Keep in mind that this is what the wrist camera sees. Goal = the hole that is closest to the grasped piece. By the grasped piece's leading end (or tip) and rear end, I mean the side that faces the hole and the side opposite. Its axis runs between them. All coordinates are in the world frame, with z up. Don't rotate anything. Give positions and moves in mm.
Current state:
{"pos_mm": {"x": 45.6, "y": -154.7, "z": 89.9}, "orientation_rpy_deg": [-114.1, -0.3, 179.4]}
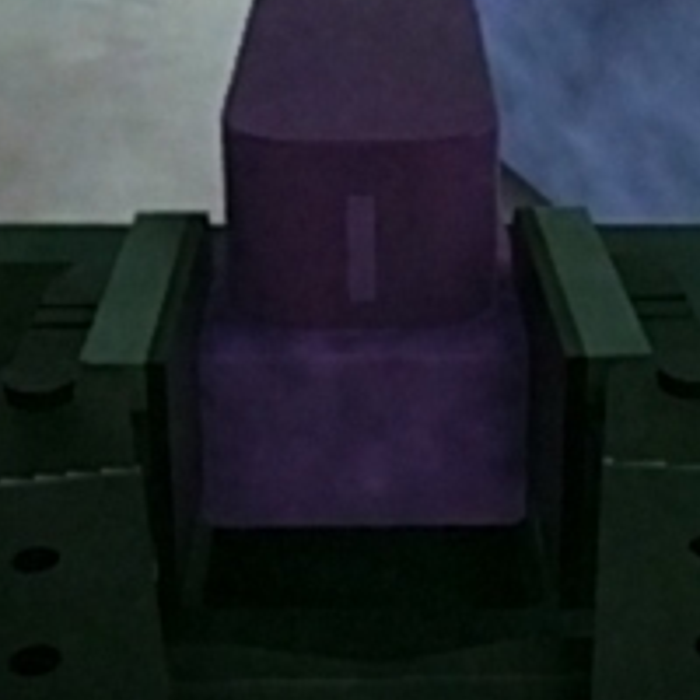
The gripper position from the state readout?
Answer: {"x": 45.6, "y": -154.7, "z": 89.9}
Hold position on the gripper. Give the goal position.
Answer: {"x": 45.6, "y": -154.7, "z": 89.9}
